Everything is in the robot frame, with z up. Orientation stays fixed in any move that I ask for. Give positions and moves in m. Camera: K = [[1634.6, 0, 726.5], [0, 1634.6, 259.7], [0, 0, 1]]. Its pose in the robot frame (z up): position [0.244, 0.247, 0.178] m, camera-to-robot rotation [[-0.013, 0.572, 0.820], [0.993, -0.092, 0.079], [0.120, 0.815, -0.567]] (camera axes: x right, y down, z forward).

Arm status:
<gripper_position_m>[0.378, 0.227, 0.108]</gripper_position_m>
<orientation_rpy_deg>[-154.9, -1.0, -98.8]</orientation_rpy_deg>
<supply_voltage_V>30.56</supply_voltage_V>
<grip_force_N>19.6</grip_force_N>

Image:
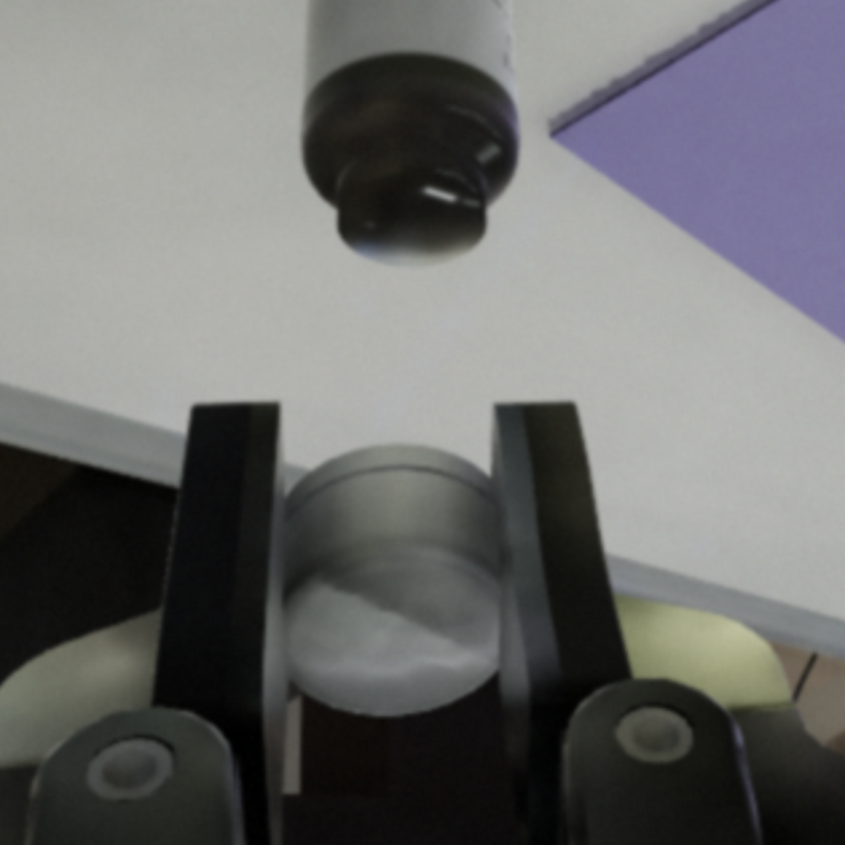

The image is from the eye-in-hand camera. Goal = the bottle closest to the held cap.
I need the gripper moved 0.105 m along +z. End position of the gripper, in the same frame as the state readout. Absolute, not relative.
[0.378, 0.227, 0.213]
